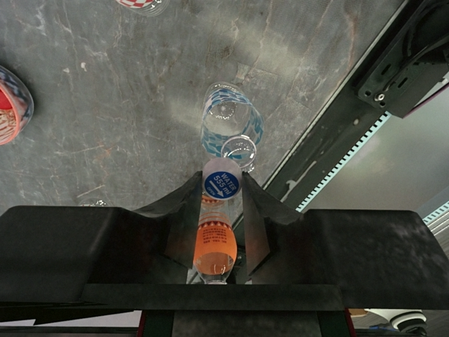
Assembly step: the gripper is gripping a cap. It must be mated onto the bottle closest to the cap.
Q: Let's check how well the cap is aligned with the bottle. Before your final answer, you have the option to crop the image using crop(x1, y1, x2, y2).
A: crop(160, 110, 290, 240)
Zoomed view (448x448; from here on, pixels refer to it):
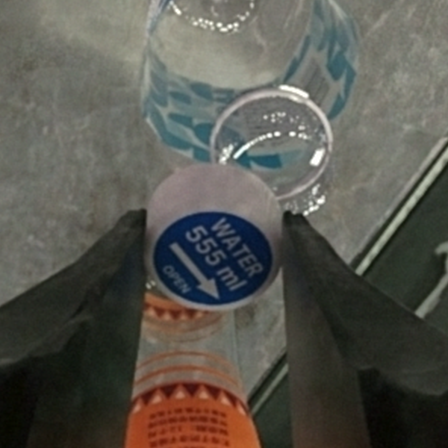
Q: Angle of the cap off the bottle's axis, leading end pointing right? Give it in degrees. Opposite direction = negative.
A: 5
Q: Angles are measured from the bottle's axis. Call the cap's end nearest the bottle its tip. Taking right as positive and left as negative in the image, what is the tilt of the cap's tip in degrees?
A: 5°
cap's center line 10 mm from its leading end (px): (213, 247)
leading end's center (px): (214, 220)
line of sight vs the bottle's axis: 32°
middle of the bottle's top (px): (280, 177)
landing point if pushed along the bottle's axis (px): (213, 214)
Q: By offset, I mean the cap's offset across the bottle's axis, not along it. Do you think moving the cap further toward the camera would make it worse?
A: No
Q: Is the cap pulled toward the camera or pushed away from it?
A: pushed
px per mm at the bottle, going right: 4.5
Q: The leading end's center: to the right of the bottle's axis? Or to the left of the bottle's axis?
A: left
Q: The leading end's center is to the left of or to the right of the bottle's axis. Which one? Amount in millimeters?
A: left, 16.6 mm
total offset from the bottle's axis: 17.7 mm
